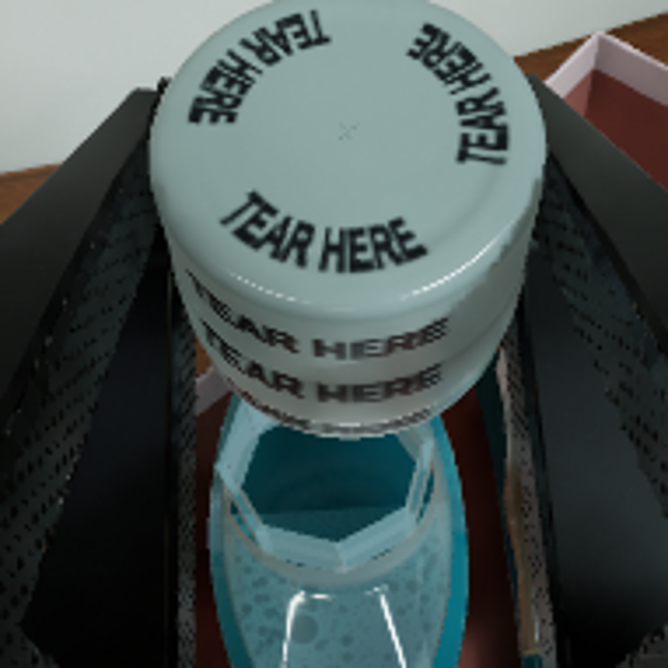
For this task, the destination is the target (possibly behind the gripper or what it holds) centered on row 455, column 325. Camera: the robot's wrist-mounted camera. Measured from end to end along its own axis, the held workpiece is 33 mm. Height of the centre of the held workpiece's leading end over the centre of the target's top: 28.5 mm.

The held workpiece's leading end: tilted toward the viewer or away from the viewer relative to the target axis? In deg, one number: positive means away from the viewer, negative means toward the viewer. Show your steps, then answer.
If it were straight, the held workpiece would be seen about 29° from end-on
It's seen about 24° from end-on
Its tail end leans 29 - 24 = 5° toward the viewer, so its leading end points away from the viewer
=> 5
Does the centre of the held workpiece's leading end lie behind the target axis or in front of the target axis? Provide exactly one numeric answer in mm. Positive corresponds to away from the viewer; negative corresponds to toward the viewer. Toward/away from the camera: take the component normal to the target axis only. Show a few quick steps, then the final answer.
Leading end at (351, 297), target at (325, 455)
Gap along the axis ≈ 28.5 mm
Pushed straight on, it lands at (359, 402)
Its miss has a component of 49.4 px away from the viewer
Scale that way ≈ 7.06 px/mm
Offset = 49.4 / 7.06 = 7.0 mm
=> 7.0
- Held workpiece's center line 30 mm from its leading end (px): (347, 145)
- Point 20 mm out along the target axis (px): (315, 393)
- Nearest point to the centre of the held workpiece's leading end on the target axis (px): (310, 360)
